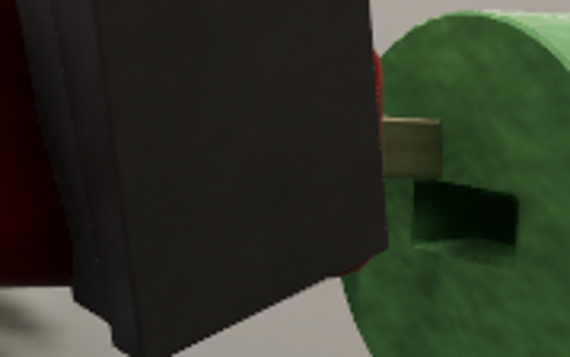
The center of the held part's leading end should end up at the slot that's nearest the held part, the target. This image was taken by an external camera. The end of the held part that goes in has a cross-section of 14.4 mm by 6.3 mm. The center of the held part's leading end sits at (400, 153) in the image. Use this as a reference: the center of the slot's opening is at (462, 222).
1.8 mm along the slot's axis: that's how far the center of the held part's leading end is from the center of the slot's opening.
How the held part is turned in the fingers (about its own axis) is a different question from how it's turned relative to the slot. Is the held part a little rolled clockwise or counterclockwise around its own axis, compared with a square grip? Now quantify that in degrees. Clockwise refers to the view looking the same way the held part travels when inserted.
counterclockwise, 15°
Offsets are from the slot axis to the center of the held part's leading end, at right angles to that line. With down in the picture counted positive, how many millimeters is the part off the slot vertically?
-7.8 mm
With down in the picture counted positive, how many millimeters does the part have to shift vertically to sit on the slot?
7.8 mm
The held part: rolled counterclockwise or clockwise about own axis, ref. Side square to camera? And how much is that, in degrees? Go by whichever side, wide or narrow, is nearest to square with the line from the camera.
counterclockwise, 5°
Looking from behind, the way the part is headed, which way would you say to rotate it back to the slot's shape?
Clockwise.
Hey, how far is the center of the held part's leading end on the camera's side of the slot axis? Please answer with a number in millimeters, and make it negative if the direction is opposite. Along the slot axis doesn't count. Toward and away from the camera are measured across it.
-6.9
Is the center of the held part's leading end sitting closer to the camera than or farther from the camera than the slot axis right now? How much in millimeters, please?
farther, 6.9 mm
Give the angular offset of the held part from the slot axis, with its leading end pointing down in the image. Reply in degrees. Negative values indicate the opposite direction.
4
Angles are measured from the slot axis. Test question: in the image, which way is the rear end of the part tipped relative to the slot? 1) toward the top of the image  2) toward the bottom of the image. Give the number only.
1
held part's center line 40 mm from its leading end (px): (66, 143)
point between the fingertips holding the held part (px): (90, 200)
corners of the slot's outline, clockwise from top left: (414, 175), (518, 195), (516, 272), (411, 246)
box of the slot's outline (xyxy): [411, 175, 518, 272]
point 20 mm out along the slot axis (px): (313, 239)
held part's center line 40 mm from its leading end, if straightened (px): (64, 175)
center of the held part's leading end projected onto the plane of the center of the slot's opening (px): (412, 152)
